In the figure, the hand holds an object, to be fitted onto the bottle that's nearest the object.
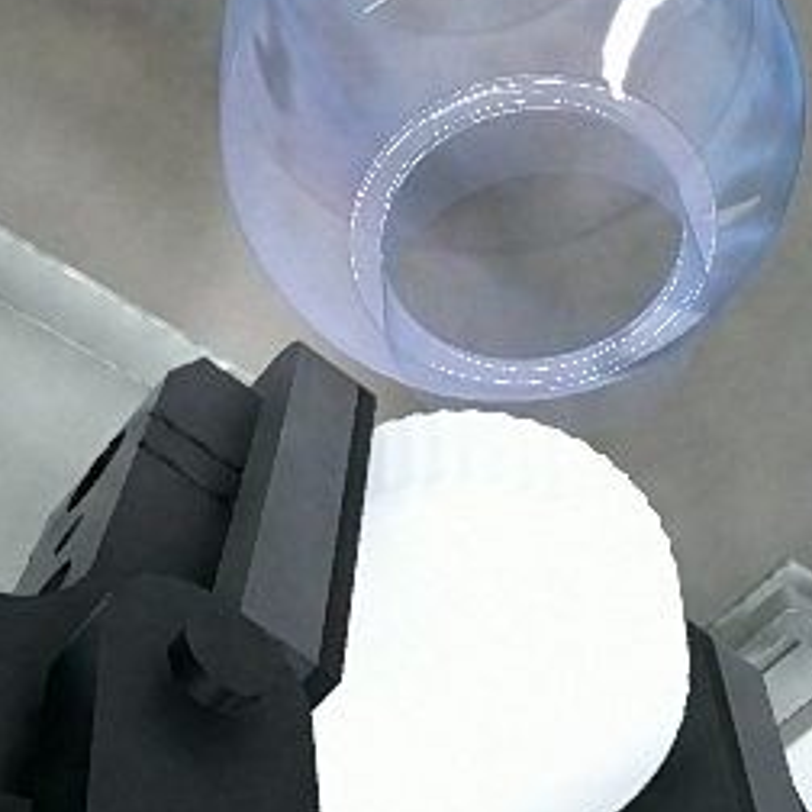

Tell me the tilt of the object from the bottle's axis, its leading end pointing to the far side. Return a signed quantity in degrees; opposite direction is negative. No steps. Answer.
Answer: 11
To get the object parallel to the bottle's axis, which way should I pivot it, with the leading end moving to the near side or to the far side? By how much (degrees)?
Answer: near side, 11°
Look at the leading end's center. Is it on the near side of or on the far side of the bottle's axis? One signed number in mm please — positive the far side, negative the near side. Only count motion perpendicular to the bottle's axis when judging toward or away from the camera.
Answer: 13
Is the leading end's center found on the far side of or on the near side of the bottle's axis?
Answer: far side
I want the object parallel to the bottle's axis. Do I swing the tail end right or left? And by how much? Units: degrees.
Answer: right, 3°
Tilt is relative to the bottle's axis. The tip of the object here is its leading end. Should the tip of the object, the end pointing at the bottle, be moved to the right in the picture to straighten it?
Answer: No
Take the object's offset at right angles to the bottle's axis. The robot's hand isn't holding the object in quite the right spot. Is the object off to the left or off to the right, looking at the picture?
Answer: It's off to the left.
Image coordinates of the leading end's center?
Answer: (462, 599)
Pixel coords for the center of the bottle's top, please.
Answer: (534, 246)
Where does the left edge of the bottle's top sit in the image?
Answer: (348, 273)
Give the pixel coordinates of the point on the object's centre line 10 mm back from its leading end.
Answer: (462, 682)
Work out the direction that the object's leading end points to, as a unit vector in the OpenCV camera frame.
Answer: [0.01, -0.38, 0.93]
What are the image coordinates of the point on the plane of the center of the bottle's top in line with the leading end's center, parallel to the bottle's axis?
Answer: (441, 384)
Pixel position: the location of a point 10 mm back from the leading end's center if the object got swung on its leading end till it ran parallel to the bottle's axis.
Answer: (472, 702)
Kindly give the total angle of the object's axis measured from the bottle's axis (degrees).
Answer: 11°
